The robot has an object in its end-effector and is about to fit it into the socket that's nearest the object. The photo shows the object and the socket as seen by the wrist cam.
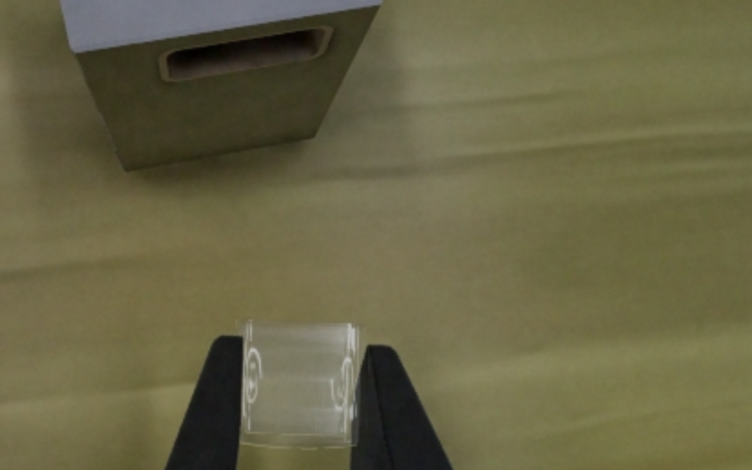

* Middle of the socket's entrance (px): (245, 54)
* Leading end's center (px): (299, 325)
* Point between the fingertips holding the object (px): (301, 365)
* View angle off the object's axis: 80°

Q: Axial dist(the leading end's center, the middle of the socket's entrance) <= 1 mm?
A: No
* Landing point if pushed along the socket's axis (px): (242, 57)

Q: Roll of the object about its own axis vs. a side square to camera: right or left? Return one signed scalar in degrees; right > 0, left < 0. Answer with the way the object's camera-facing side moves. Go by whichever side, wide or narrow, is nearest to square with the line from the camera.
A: 5

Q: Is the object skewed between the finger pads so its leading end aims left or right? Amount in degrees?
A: Left, 1°

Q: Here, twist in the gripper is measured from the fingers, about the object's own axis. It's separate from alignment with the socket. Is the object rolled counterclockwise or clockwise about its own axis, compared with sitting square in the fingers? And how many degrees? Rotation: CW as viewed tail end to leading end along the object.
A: 0°

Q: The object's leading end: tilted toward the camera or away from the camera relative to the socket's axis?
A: Away

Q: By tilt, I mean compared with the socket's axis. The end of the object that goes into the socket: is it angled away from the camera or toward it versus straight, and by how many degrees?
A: Away from the camera, 10°

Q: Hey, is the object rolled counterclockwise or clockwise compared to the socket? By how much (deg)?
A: Counterclockwise, 1°
